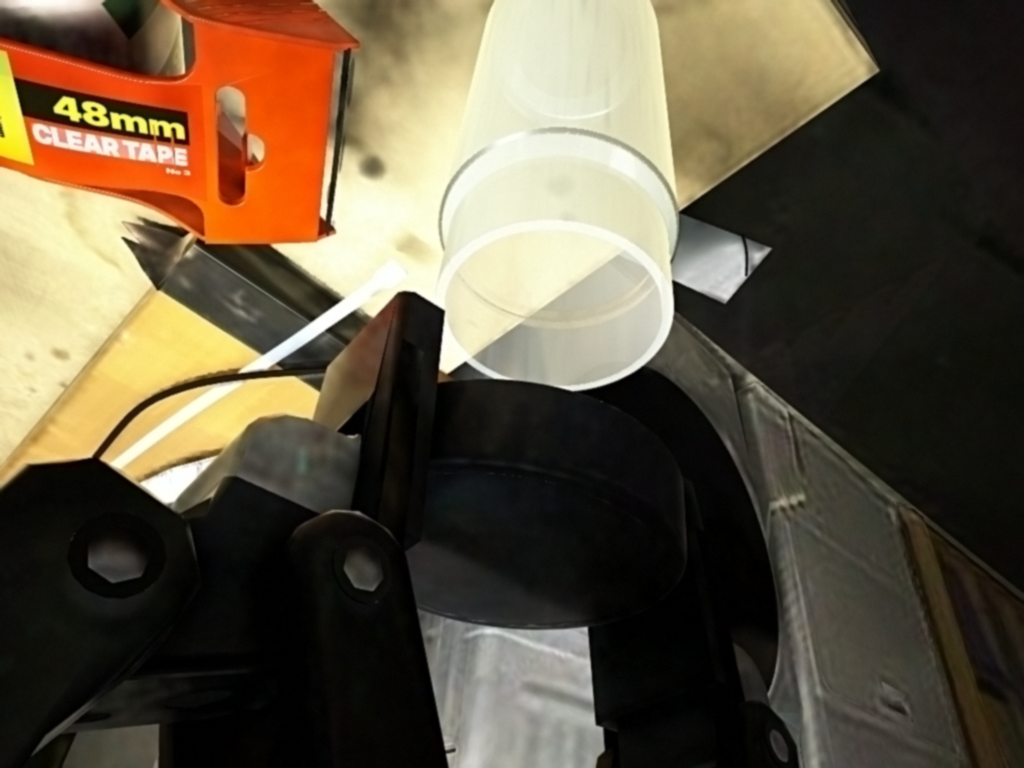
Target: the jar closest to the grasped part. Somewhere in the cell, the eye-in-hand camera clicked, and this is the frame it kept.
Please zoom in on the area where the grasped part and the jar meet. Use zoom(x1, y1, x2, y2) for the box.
zoom(260, 30, 820, 590)
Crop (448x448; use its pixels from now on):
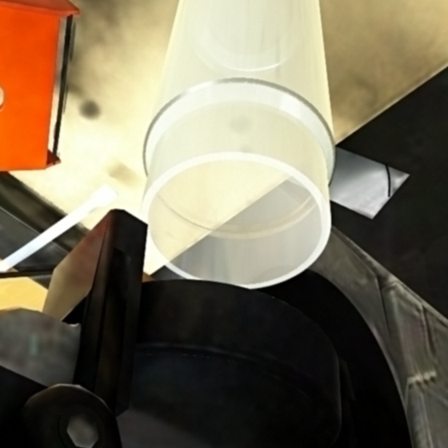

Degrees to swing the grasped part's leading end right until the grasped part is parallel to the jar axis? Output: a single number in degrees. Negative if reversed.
-1

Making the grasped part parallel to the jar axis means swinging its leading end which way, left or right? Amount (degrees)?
Left, 1°

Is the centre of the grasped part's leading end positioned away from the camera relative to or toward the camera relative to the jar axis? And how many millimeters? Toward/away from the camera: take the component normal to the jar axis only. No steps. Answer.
Away, 6.0 mm
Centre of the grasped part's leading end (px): (199, 366)
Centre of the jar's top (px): (233, 229)
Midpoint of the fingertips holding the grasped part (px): (210, 304)
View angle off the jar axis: 45°
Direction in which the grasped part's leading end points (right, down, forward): [0.10, -0.76, 0.64]
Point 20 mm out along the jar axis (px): (228, 303)
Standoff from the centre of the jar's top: 30.9 mm
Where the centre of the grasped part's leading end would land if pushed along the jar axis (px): (211, 247)
